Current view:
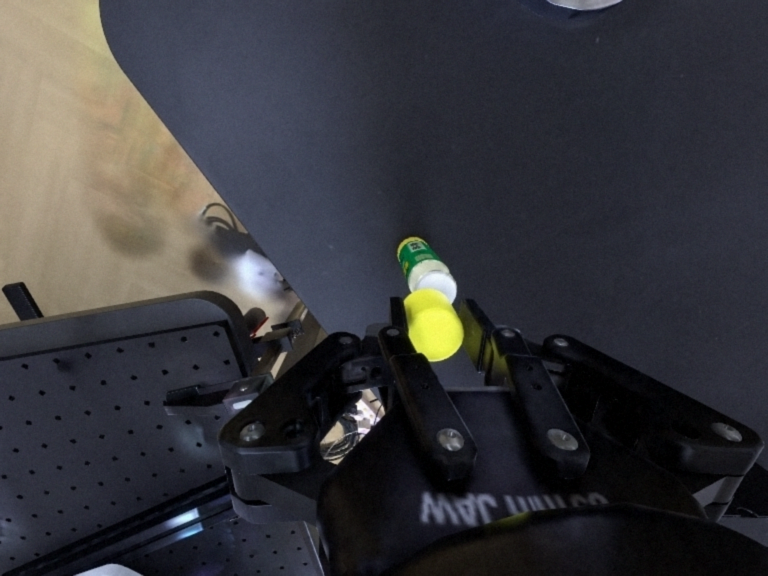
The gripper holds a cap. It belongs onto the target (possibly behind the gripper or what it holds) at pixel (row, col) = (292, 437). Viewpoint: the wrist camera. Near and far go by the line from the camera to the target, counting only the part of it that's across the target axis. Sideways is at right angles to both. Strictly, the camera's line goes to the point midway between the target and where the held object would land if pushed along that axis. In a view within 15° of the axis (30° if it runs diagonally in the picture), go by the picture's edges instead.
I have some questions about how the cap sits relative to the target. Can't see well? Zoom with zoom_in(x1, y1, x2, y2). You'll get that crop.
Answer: zoom_in(360, 250, 490, 380)
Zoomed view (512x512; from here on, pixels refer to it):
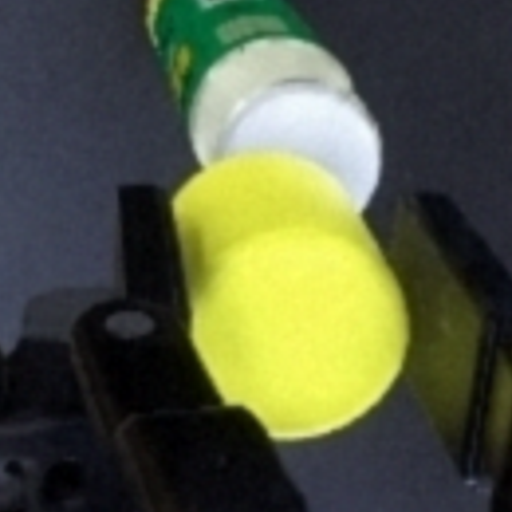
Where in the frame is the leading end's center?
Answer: (259, 247)
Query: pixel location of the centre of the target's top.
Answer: (303, 169)
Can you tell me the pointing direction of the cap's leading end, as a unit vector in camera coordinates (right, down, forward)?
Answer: [-0.03, -0.34, 0.94]
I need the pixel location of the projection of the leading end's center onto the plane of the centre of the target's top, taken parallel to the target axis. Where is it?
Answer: (248, 221)
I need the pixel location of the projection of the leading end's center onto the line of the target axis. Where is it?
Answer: (317, 192)
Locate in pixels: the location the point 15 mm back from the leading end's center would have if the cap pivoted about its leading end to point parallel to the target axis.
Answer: (277, 291)
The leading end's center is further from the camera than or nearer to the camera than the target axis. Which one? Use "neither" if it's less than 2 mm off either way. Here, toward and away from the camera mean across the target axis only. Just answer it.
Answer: further
